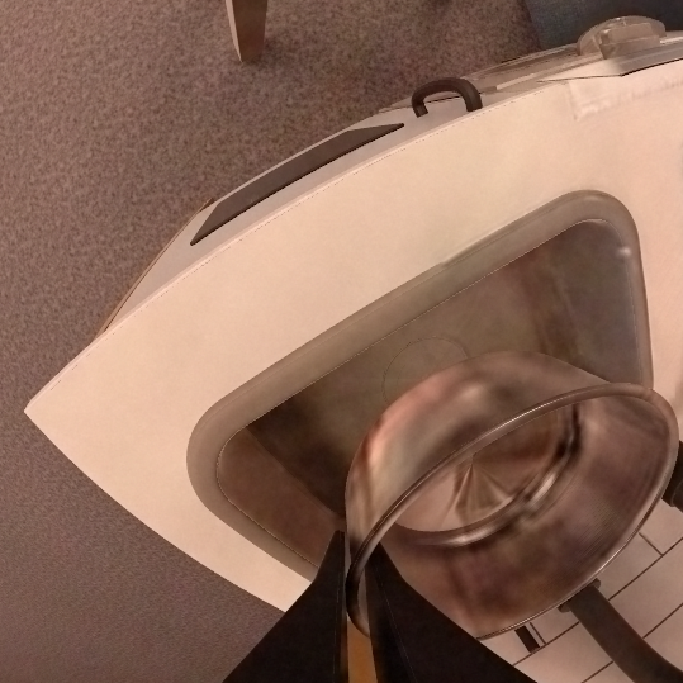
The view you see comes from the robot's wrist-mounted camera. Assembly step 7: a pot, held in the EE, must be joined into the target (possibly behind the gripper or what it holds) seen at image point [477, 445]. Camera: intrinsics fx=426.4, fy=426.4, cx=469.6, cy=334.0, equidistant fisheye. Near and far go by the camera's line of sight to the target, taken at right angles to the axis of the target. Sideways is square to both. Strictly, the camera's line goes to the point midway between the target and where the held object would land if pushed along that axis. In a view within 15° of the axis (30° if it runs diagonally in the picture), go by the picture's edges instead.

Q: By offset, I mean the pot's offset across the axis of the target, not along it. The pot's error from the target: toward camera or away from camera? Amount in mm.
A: Toward camera, 35 mm.

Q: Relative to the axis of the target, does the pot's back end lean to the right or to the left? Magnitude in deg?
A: 0°

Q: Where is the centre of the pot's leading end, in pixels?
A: (471, 460)

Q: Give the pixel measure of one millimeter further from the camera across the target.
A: 1.3

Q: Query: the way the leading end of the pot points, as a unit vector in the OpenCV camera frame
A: [-0.44, -0.41, 0.80]

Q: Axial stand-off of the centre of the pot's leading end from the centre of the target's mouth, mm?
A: 35 mm

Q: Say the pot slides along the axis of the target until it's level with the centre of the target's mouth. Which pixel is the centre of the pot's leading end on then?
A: (436, 411)

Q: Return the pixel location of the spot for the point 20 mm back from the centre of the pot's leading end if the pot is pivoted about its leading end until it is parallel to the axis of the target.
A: (497, 495)

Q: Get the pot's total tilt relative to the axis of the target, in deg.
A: 1°
